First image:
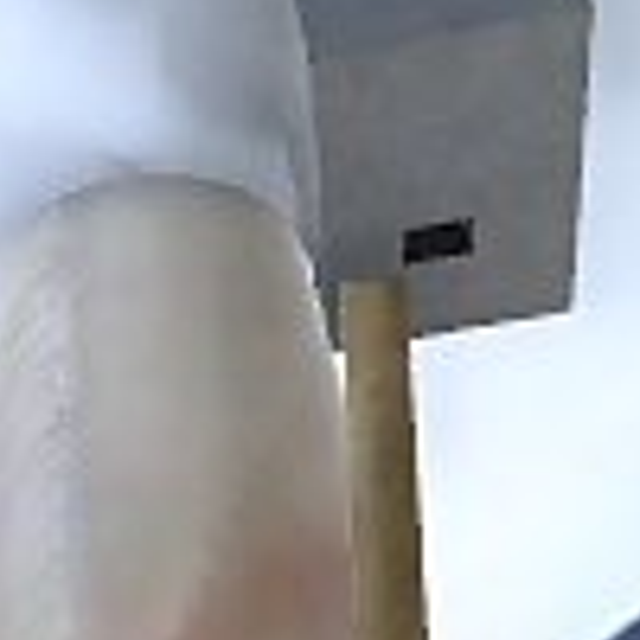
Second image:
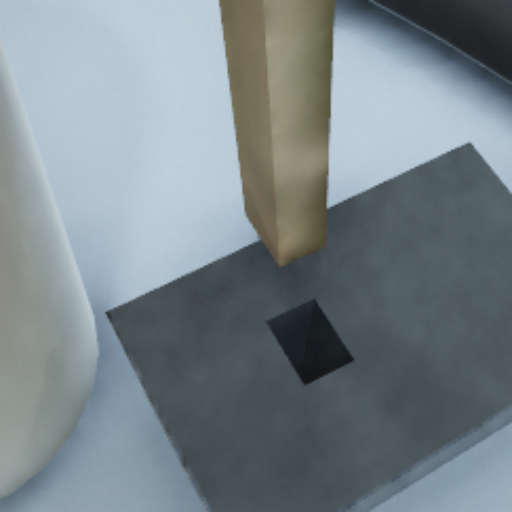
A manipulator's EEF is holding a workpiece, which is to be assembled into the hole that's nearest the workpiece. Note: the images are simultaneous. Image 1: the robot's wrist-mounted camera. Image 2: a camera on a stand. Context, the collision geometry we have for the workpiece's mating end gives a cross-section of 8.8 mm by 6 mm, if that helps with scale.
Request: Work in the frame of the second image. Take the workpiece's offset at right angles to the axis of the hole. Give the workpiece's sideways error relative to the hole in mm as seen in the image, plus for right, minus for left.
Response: -5 mm
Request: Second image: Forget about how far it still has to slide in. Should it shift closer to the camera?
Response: Yes
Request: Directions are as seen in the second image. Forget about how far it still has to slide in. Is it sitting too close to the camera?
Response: No
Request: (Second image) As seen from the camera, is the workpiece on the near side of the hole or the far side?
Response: far
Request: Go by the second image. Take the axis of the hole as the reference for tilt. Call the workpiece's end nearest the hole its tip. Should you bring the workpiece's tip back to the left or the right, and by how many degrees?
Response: The left, 5°
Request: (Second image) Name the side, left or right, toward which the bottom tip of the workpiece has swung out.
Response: right
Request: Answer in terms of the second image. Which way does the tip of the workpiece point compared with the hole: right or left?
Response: Right
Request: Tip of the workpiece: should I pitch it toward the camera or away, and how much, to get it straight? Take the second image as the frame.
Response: Away, 7°
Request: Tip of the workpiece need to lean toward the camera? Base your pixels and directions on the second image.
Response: No
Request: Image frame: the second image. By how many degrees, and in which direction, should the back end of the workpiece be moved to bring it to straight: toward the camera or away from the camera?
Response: 7°, toward the camera
